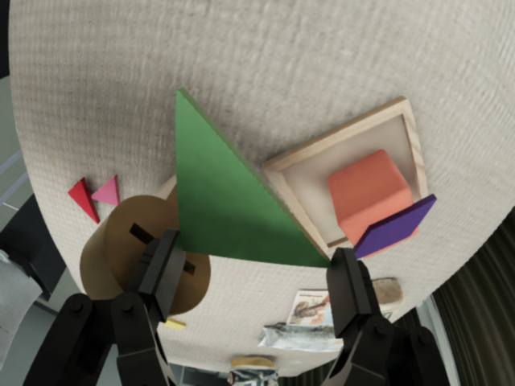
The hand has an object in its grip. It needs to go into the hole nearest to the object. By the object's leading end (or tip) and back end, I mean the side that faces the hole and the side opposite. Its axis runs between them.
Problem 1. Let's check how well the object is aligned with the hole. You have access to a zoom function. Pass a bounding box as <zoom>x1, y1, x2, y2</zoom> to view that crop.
<zoom>80, 90, 310, 320</zoom>
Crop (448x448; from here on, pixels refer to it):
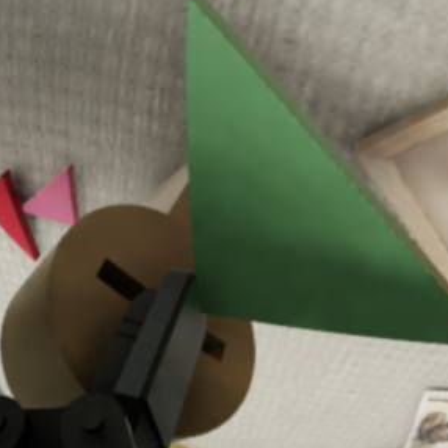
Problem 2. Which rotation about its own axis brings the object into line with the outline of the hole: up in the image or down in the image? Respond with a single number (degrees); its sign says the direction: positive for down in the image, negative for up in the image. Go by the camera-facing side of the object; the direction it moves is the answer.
4
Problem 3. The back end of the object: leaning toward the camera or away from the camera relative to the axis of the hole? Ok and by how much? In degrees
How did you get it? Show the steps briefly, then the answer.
If it were straight, the object would be seen about 45° from end-on
It's seen about 48° from end-on
Its back end leans 48 - 45 = 3° away from the camera, so its leading end points toward the camera
Answer: 3° away
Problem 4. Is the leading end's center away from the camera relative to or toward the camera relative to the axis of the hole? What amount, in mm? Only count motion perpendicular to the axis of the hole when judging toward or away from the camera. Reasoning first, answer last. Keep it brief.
Leading end at (202, 304), hole at (164, 313)
Gap along the axis ≈ 17.2 mm
Pushed straight in, it lands at (164, 326)
Its miss has a component of 7.3 px toward the camera
Scale that way ≈ 2.76 px/mm
Offset = 7.3 / 2.76 = 2.6 mm
Answer: 2.6 mm toward
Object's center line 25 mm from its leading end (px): (275, 260)
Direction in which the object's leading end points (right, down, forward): [-0.79, 0.49, 0.35]
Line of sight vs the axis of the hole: 40°
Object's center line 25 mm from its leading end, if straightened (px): (272, 261)
